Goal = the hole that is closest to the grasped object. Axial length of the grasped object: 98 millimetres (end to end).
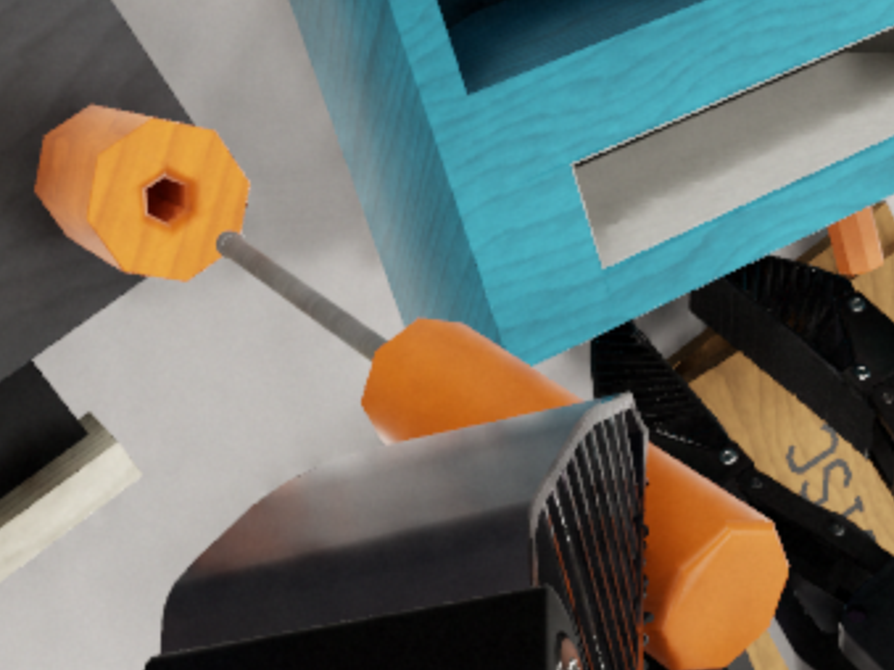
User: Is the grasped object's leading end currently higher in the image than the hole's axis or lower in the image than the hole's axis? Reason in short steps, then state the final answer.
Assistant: Leading end at (223, 240), hole at (170, 200)
Gap along the axis ≈ 23.4 mm
Pushed straight in, it lands at (179, 221)
Its miss has a component of 20.5 px toward the bottom of the picture
Scale that way ≈ 7.05 px/mm
Offset = 20.5 / 7.05 = 2.9 mm
So: Lower
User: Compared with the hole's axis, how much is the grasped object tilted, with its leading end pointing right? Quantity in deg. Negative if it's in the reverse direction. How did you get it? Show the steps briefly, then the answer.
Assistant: Leading end at (223, 240)
50 mm back along its center line: (427, 385)
If it were straight, that would be at (356, 297)
The difference has a component of 76.4 px right
At about 9.1 px/mm, that's 76.4 / 9.1 = 8.4 mm
Its rear end leans asin(8.4 / 50) = 10° that way, so its leading end points left
So: -10
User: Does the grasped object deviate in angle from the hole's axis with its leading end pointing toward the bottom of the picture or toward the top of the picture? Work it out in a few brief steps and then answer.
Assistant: Leading end at (223, 240)
50 mm back along its center line: (427, 385)
If it were straight, that would be at (356, 297)
The difference has a component of 98.0 px toward the bottom of the picture
At about 9.5 px/mm, that's 98.0 / 9.5 = 10.3 mm
Its rear end leans asin(10.3 / 50) = 12° that way, so its leading end points toward the top of the picture
So: Up
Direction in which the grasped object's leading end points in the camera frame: [-0.57, -0.34, 0.74]
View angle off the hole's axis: 14°
